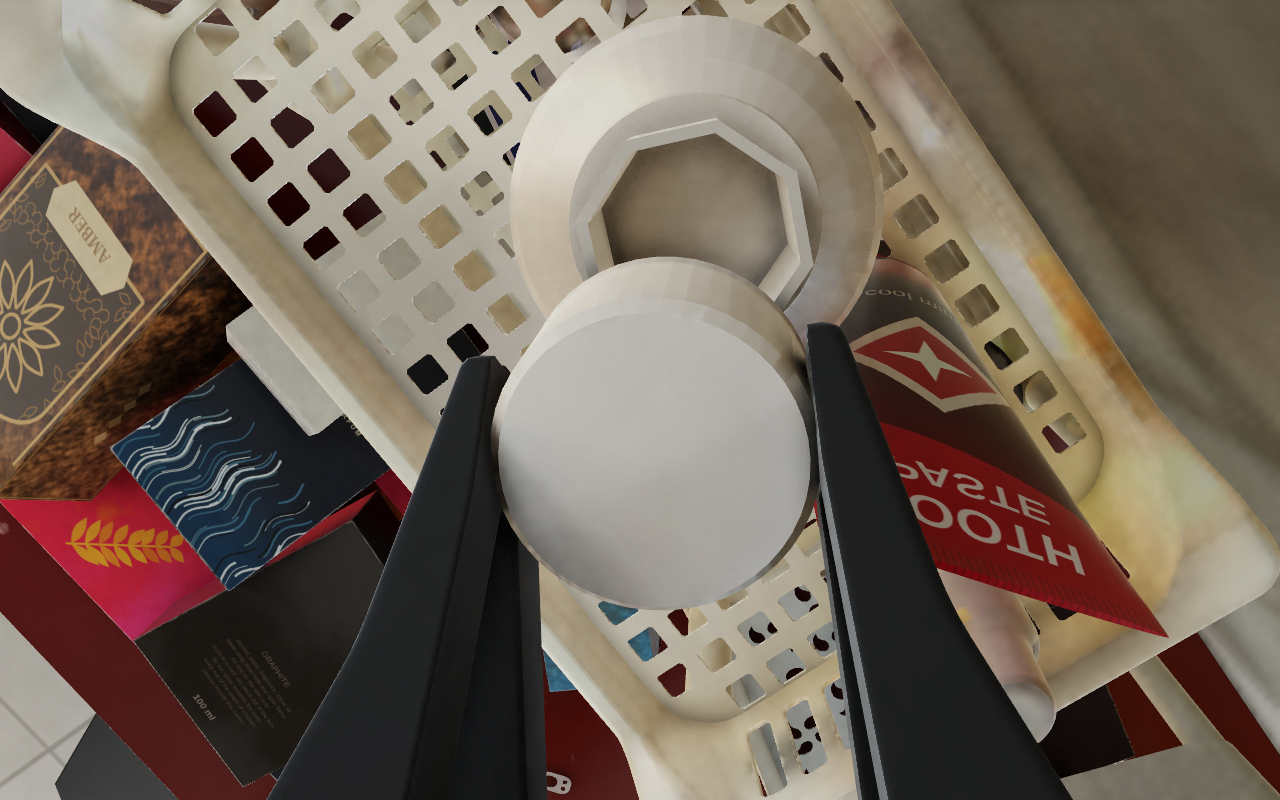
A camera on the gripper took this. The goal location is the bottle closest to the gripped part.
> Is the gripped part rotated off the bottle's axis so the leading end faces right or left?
right

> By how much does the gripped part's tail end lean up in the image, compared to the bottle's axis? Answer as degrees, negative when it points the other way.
-1

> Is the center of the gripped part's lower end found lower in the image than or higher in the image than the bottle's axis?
lower

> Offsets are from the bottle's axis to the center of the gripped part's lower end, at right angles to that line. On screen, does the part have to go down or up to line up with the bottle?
Up
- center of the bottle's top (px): (693, 243)
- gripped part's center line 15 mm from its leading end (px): (658, 442)
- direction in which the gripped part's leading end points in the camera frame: [0.09, -0.29, 0.95]

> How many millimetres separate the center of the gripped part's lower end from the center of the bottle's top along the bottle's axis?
Hard to tell when looking along the axis: roughly 0 to 12 mm. A side view would help.
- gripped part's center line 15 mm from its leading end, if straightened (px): (663, 439)
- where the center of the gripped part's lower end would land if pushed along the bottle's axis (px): (668, 389)
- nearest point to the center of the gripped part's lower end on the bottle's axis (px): (693, 249)
